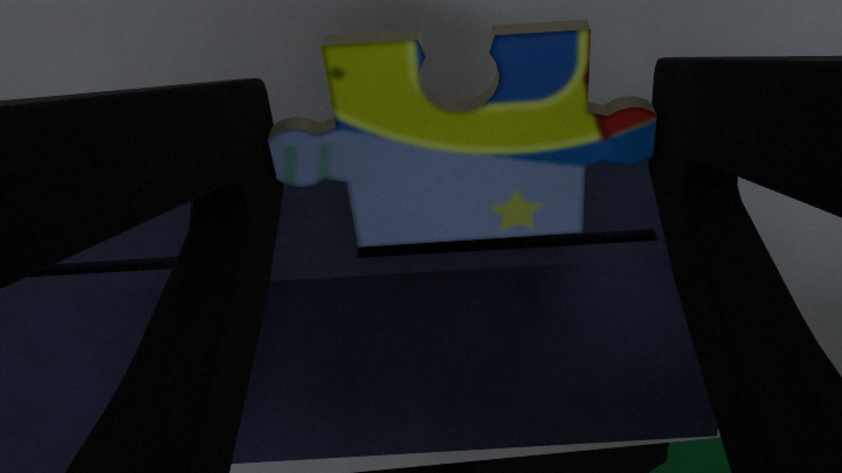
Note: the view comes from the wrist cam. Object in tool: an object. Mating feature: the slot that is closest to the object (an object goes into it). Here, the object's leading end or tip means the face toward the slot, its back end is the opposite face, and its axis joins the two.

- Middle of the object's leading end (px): (470, 233)
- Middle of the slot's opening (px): (506, 243)
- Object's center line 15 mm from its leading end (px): (463, 136)
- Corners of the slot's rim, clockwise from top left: (358, 246), (653, 229), (658, 240), (355, 258)
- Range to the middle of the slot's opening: 12.3 cm
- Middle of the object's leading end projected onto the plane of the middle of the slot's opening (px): (476, 322)

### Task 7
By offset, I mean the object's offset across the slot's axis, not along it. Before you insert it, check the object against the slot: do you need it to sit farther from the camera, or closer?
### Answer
Farther

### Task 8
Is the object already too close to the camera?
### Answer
Yes

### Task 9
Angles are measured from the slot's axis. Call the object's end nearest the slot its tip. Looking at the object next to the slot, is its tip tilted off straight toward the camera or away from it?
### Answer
Its tip is tilted off away from the camera.

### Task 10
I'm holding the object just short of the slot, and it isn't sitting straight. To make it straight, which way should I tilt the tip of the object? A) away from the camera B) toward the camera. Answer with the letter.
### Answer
B
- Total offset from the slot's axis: 19.7 mm
